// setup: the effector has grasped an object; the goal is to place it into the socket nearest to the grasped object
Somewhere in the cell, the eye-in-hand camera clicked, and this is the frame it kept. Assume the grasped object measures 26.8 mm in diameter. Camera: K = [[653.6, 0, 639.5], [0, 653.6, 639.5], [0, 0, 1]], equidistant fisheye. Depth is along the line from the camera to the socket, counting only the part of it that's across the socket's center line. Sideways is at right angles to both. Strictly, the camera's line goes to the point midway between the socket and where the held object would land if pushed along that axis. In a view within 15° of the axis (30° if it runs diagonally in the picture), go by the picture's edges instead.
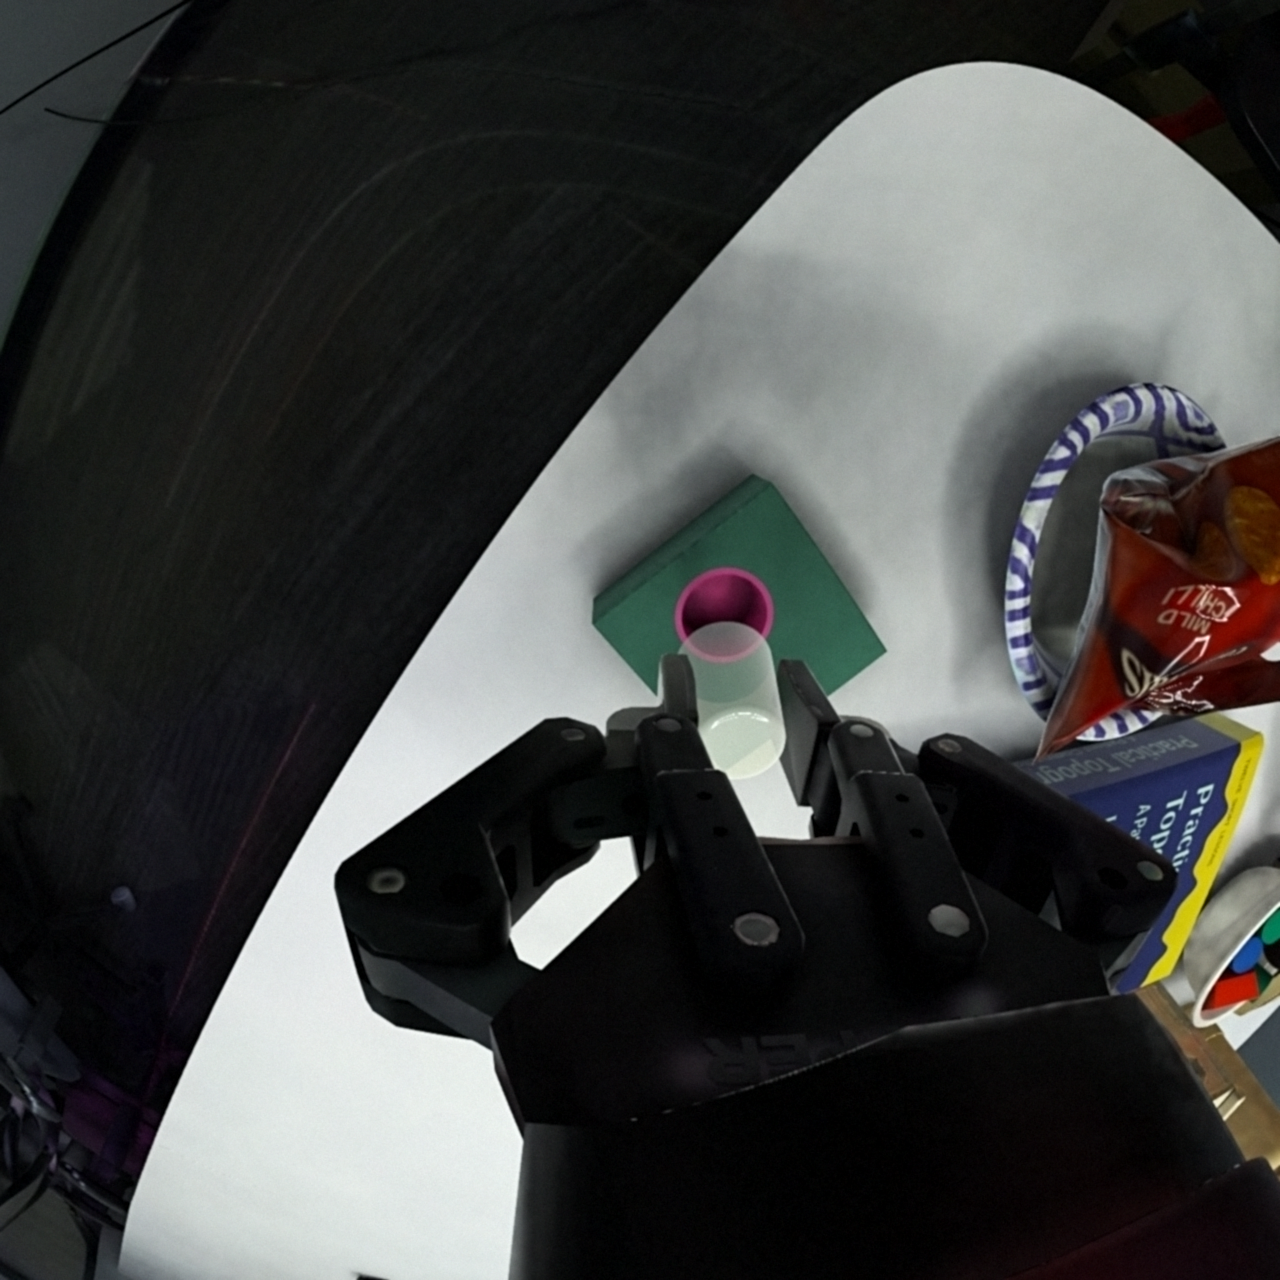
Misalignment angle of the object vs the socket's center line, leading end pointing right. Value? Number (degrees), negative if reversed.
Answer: 7
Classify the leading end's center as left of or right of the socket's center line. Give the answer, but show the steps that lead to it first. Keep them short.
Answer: Leading end at [723, 663], socket at [724, 616]
Gap along the axis ≈ 36.0 mm
Pushed straight in, it lands at [705, 622]
Its miss has a component of 20.3 px left
Scale that way ≈ 3.05 px/mm
Offset = 20.3 / 3.05 = 6.7 mm
=> Left
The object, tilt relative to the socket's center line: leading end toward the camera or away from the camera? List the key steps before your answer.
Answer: If it were straight, the object would be seen about 25° from end-on
It's seen about 34° from end-on
Its tail end leans 34 - 25 = 9° away from the camera, so its leading end points toward the camera
=> Toward
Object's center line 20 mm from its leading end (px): [732, 707]
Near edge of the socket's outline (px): [706, 578]
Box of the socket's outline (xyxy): [681, 574, 767, 656]
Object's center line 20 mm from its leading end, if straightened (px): [737, 694]
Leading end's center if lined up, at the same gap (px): [747, 657]
